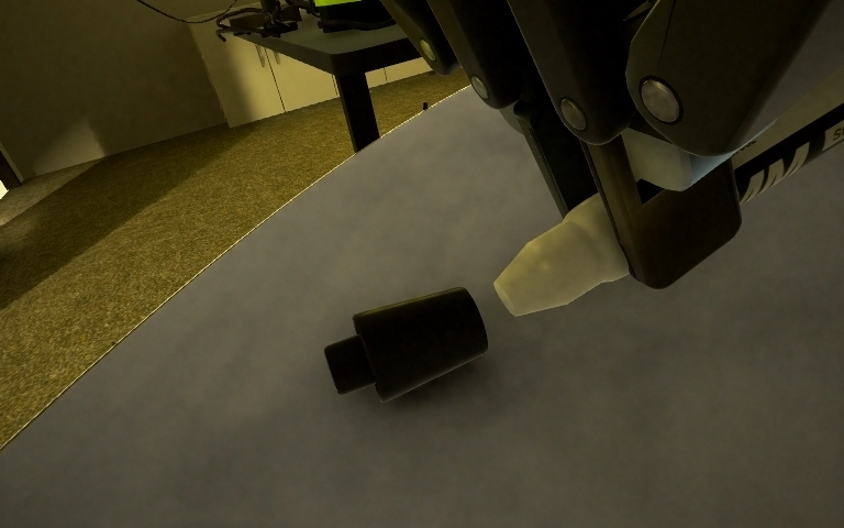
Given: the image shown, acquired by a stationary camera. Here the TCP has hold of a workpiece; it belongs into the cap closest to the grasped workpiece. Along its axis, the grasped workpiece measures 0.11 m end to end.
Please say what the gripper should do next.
Tilt the workpiece's back end 11° toward the bottom of the picture and 8° further from the camera, pivoting on its leading end. Move the workpiece 2 mm toward the bottom of the picture and 7 mm further from the camera. Then push it straight in.

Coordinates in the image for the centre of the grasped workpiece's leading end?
[505, 299]

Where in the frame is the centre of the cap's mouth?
[470, 320]

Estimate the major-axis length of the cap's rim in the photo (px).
70

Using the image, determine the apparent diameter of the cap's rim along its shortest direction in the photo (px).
17

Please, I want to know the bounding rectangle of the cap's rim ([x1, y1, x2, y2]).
[456, 287, 486, 353]

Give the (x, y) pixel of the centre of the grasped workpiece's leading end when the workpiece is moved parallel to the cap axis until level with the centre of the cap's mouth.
[475, 309]
